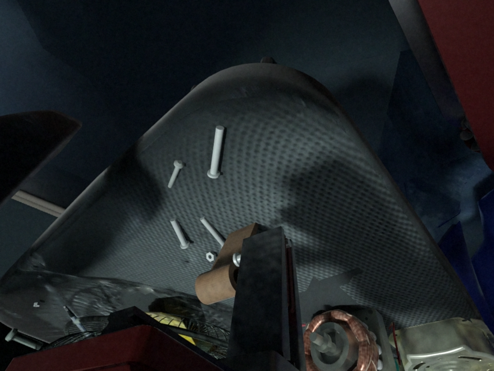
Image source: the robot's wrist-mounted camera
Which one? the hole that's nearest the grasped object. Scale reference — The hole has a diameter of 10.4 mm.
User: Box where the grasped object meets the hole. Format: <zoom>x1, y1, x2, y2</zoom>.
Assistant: <zoom>170, 210, 270, 310</zoom>
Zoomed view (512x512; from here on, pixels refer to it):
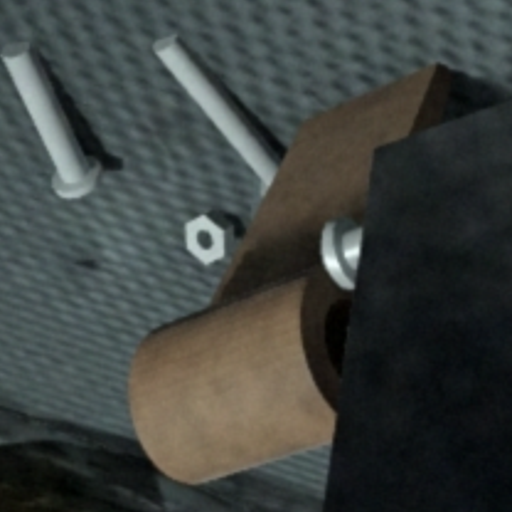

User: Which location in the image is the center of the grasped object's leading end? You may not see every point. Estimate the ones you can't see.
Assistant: [332, 256]

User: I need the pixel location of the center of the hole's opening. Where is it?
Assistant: [352, 343]

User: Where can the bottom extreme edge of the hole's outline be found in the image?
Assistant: [367, 389]

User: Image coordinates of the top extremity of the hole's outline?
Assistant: [338, 298]

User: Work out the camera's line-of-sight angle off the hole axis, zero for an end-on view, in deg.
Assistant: 54.7°

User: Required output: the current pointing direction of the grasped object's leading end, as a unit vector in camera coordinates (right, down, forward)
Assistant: [-0.86, 0.36, 0.37]

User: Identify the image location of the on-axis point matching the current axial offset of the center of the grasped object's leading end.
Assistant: [371, 337]

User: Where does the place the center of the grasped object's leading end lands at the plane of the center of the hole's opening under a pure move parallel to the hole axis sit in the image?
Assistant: [313, 263]

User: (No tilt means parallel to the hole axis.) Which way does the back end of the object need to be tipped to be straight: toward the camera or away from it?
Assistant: The back end needs to be tipped toward the camera.

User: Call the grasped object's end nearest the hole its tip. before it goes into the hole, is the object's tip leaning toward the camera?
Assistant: yes

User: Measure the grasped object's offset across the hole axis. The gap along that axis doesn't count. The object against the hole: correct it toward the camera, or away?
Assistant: away

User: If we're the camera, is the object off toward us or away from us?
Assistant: toward us

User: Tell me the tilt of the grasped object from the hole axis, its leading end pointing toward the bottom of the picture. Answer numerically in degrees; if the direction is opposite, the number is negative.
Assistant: -2.6
